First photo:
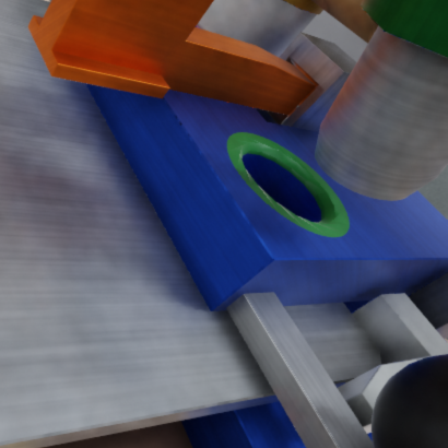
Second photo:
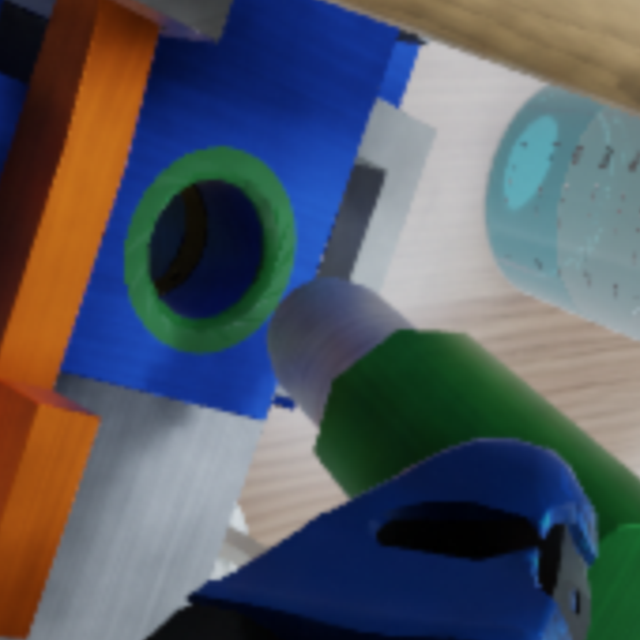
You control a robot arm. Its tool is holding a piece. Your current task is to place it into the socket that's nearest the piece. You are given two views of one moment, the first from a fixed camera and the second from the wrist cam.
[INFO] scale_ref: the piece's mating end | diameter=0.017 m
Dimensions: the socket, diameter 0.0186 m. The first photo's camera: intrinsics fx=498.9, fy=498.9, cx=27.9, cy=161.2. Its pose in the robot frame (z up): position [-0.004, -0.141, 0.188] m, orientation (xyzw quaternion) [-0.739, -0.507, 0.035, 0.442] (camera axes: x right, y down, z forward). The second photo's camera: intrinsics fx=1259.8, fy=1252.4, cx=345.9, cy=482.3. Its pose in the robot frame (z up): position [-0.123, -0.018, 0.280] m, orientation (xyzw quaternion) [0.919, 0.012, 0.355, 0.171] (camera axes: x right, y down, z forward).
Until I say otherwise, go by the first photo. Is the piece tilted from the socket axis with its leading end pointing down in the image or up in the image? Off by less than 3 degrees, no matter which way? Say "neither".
down

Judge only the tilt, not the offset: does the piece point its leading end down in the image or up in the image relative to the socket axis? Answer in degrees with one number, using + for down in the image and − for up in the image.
13

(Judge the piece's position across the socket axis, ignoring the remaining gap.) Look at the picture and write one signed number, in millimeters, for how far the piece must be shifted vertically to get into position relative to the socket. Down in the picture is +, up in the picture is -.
-6.9 mm

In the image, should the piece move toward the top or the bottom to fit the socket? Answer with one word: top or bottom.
top

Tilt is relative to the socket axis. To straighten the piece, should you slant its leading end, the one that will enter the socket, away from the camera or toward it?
toward

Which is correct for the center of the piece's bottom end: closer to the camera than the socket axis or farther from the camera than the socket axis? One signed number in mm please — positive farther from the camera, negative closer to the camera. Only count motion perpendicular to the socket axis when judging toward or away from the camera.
-8.4

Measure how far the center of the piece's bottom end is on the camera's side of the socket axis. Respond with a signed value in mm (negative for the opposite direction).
8.4
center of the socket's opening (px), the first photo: (287, 180)
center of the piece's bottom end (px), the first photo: (360, 171)
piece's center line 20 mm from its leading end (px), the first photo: (438, 59)
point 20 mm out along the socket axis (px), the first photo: (371, 101)
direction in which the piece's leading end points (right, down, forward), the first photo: [-0.13, 0.78, 0.61]
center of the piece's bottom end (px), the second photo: (316, 327)
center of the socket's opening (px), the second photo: (214, 253)
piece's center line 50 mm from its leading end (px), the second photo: (531, 543)
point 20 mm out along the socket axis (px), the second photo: (311, 286)
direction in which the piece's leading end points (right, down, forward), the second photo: [-0.45, -0.52, 0.73]
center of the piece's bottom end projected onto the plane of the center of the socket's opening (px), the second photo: (257, 306)
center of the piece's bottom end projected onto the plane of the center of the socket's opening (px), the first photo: (303, 219)
